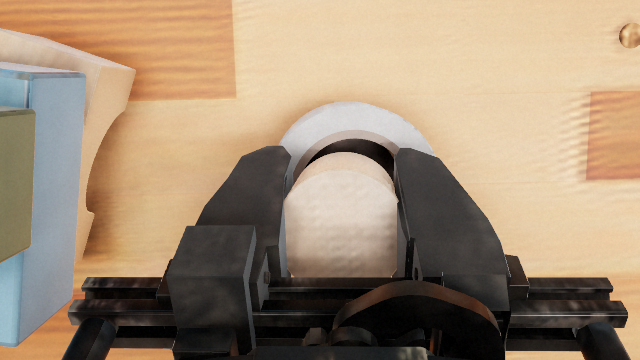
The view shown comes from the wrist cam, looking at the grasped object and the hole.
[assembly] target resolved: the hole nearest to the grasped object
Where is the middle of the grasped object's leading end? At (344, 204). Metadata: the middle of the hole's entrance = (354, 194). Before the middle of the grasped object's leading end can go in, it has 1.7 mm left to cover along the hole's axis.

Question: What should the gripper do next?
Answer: Tilt the grasped object's tail end 5° right, pivoting on its leading end. Shift the grasped object 2.7 mm right and 2.3 mm up in the image. Then guide it straight in.
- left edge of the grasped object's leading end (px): (291, 203)
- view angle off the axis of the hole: 12°
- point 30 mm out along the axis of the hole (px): (365, 221)
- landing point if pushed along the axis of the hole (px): (344, 203)
